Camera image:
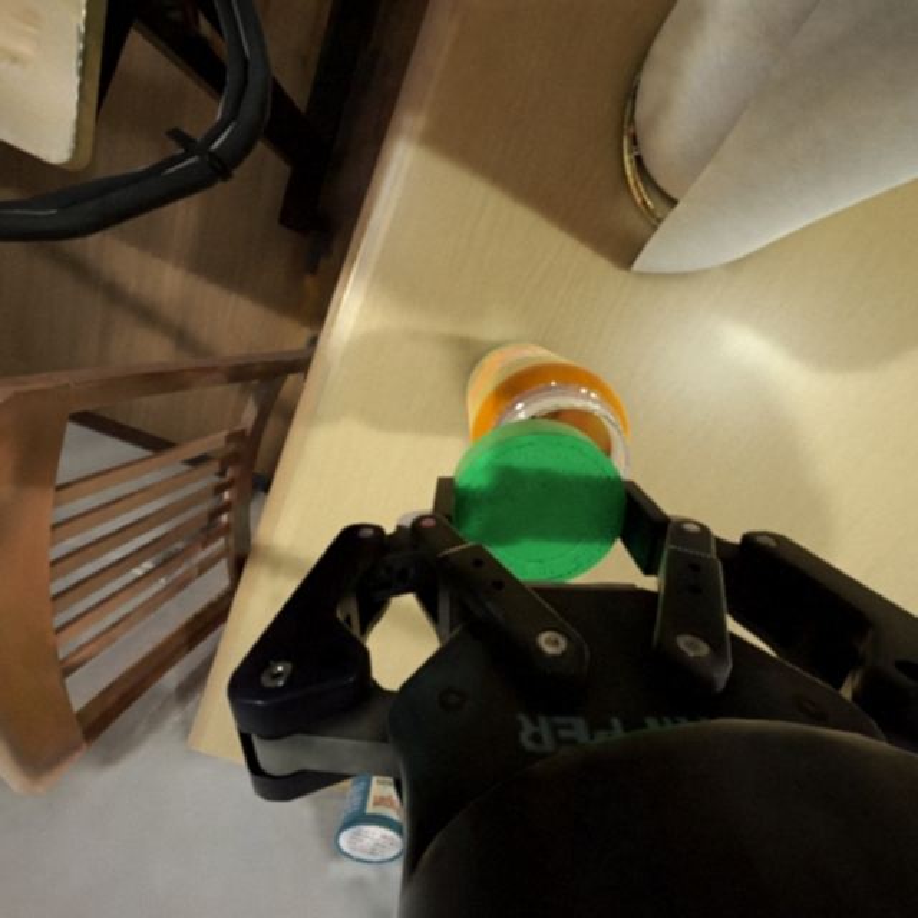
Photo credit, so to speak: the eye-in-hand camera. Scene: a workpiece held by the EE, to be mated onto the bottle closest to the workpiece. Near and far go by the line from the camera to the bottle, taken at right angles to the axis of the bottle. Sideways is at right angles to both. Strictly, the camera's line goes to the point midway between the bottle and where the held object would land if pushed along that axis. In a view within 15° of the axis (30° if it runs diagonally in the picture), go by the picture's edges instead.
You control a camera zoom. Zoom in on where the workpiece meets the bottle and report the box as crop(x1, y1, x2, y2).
crop(330, 360, 680, 710)
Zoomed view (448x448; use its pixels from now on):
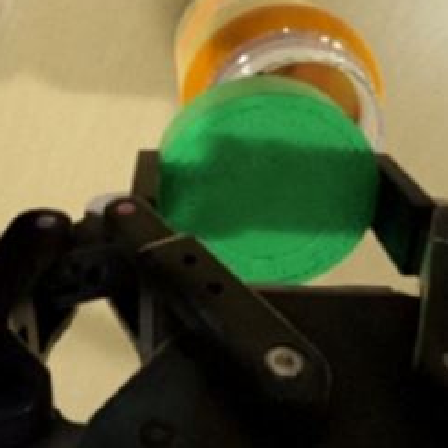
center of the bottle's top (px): (300, 138)
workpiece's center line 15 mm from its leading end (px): (264, 196)
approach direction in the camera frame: [0.00, -0.35, 0.94]
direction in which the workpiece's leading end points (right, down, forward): [0.00, -0.37, 0.93]
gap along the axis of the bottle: 18.3 mm
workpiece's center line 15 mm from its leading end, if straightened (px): (264, 195)
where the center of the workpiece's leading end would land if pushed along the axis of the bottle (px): (247, 152)
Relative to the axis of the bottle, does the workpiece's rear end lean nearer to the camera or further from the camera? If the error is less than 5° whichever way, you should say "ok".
ok
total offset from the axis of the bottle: 20.3 mm
